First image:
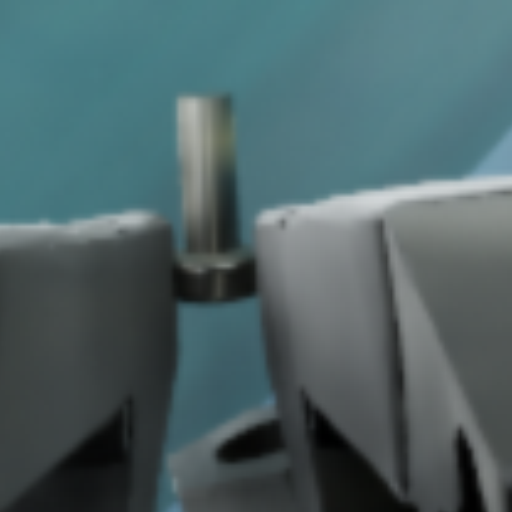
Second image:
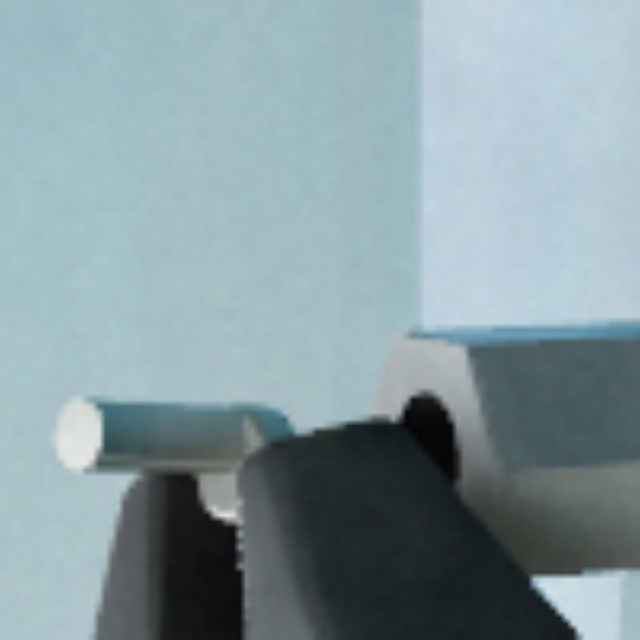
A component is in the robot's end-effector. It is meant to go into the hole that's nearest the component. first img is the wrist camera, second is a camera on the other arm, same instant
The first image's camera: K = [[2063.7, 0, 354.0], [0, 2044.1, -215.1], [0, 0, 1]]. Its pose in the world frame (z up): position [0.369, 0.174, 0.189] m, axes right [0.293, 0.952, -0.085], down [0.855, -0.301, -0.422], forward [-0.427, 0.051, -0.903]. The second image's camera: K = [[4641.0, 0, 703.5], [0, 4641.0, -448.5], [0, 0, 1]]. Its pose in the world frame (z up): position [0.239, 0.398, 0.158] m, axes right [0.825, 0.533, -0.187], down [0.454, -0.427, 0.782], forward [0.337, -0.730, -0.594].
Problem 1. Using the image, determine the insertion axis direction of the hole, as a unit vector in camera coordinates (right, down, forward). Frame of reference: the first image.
[0.30, 0.95, 0.02]
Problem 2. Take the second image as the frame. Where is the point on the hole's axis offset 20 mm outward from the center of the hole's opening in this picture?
(129, 473)
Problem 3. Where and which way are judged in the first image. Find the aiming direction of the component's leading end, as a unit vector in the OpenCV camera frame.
[0.05, 1.00, 0.00]
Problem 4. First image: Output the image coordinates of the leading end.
(217, 294)
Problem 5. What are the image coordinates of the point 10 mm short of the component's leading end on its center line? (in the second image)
(138, 459)
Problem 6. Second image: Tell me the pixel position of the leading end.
(266, 464)
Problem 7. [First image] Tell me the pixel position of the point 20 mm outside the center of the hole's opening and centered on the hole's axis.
(180, 172)
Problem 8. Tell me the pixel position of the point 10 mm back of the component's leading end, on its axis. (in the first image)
(209, 154)
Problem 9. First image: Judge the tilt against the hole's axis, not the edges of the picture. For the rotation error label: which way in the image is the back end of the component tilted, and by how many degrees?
Right, 14°
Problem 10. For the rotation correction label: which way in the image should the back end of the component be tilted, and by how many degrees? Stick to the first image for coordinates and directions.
Left, 14°
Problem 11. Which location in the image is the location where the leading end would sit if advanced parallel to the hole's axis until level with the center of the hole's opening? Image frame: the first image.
(263, 438)
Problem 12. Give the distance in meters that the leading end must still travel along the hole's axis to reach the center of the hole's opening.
0.0109 m
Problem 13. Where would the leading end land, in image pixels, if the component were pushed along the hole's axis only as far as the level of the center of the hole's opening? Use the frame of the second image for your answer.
(424, 455)
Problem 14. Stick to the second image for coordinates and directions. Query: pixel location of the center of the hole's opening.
(426, 456)
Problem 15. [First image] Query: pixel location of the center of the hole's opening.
(266, 438)
